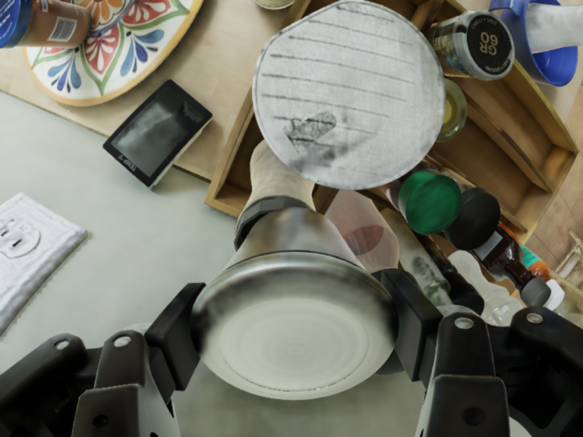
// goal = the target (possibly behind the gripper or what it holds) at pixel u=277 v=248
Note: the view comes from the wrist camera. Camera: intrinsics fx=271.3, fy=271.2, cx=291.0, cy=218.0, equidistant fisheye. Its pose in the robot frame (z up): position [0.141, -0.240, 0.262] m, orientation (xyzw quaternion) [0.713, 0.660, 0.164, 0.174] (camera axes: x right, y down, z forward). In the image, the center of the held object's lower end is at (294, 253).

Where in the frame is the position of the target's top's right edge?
(322, 249)

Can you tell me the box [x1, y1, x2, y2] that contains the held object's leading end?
[245, 206, 343, 292]

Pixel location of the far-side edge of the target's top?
(277, 282)

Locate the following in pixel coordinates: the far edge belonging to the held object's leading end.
(292, 292)

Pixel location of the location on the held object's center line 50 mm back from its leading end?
(294, 327)

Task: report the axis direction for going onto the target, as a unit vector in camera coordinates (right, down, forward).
[0.00, -0.46, 0.89]

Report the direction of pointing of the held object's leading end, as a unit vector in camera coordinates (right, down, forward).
[0.01, -0.39, 0.92]

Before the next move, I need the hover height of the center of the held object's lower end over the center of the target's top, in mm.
3.4 mm

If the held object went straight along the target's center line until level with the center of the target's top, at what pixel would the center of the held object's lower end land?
(294, 249)

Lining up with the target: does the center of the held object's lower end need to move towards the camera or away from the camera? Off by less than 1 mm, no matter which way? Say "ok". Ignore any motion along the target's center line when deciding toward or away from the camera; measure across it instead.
ok

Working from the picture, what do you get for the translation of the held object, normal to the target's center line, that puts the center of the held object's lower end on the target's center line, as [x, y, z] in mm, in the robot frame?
[-1.0, -8.0, 0.0]

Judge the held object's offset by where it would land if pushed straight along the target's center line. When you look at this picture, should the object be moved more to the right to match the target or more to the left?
left

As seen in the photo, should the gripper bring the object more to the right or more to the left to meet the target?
It should bring it more to the left.

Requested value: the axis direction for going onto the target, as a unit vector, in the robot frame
[0.00, 0.00, -1.00]

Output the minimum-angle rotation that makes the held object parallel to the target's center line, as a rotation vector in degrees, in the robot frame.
[0, 5, 0]

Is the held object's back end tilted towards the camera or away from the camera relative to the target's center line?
Towards

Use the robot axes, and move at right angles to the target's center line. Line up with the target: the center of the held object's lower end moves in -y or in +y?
-y

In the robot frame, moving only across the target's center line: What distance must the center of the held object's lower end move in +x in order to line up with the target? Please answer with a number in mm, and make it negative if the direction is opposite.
-1.0
